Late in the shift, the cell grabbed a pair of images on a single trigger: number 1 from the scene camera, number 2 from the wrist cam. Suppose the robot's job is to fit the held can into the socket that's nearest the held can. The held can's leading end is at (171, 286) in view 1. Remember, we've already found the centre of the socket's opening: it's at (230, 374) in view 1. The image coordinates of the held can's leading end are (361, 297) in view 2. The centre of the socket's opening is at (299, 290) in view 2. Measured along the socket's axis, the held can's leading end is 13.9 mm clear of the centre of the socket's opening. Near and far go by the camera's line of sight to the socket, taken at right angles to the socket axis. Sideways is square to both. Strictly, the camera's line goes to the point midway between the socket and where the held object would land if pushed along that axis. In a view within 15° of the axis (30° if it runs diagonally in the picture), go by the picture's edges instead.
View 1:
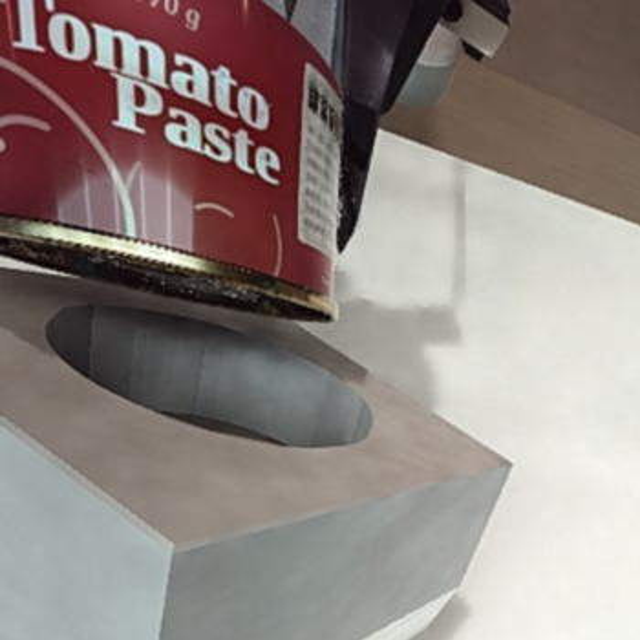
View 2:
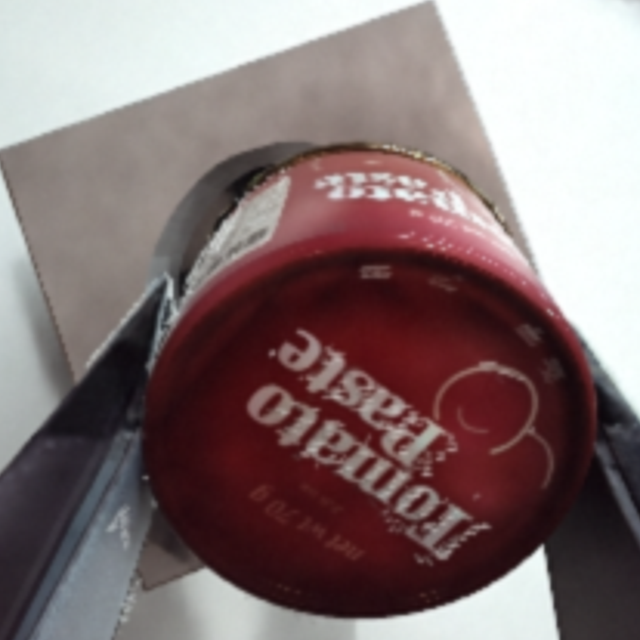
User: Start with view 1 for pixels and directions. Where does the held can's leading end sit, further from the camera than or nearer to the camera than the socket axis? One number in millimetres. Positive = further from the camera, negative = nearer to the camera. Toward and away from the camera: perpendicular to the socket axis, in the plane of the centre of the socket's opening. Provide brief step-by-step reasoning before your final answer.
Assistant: Leading end at (171, 286), socket at (230, 374)
Gap along the axis ≈ 13.9 mm
Pushed straight in, it lands at (162, 361)
Its miss has a component of 6.5 px nearer to the camera
Scale that way ≈ 1.88 px/mm
Offset = 6.5 / 1.88 = 3.5 mm
Answer: -3.5

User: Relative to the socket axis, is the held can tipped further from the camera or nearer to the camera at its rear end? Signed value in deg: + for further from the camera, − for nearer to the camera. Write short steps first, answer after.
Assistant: If it were straight, the held can would be seen about 74° from end-on
It's seen about 95° from end-on
Its rear end leans 95 - 74 = 21° further from the camera, so its leading end points nearer to the camera
Answer: 21

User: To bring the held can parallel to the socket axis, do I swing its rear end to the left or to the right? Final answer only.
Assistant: right

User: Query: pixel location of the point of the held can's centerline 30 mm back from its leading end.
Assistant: (167, 88)

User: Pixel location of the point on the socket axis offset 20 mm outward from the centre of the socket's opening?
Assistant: (248, 273)

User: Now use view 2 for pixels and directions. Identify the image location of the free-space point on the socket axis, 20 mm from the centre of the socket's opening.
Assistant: (289, 298)

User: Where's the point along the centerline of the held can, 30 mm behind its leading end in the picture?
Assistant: (369, 405)

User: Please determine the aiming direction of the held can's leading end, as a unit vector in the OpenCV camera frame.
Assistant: [-0.05, -0.30, 0.95]

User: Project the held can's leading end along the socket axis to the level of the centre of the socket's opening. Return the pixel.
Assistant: (359, 292)
